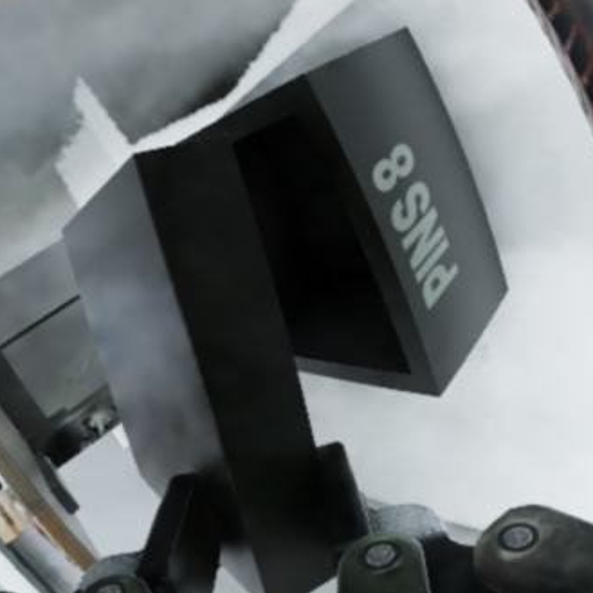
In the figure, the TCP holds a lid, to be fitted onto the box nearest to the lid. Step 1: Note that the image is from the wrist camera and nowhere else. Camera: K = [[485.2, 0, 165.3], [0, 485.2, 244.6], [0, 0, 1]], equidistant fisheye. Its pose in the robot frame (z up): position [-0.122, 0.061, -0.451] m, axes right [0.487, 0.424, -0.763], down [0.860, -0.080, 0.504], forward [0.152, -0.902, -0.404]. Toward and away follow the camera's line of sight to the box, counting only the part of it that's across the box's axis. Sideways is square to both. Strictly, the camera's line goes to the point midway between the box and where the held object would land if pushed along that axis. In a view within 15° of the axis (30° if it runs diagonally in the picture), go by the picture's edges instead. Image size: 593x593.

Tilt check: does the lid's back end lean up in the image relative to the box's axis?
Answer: yes
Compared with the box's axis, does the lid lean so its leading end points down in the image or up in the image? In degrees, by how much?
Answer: down, 16 degrees
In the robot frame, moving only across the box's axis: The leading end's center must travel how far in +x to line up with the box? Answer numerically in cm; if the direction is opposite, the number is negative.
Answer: -0.5
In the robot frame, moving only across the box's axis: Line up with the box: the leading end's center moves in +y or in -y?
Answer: -y
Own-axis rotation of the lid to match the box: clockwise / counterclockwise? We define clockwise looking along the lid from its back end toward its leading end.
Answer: clockwise
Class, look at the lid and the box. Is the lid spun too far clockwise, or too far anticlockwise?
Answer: anticlockwise
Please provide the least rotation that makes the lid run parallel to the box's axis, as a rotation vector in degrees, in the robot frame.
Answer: [-5, 15, 0]
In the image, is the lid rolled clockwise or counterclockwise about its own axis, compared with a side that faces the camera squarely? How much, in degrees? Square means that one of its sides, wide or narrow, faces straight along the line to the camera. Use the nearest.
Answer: clockwise, 15 degrees
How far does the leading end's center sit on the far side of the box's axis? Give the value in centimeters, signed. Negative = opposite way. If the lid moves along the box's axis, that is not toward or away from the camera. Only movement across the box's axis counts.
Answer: -0.6
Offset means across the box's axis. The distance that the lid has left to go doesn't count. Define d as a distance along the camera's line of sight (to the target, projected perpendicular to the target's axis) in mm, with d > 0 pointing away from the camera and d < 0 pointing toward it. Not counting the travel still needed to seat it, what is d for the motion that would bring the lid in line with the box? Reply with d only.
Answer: 6
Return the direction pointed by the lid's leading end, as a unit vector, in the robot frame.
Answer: [0.26, 0.08, -0.96]
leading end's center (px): (198, 358)
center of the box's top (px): (273, 264)
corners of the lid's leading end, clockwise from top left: (107, 217), (228, 132), (342, 572), (182, 458)
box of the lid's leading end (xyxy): [107, 132, 342, 572]
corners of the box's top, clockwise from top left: (142, 164), (303, 73), (441, 398), (253, 363)
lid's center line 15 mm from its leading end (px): (150, 377)
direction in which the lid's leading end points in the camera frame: [0.90, -0.27, 0.35]
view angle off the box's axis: 57 degrees
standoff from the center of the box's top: 4.3 cm
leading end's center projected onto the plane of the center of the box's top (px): (297, 276)
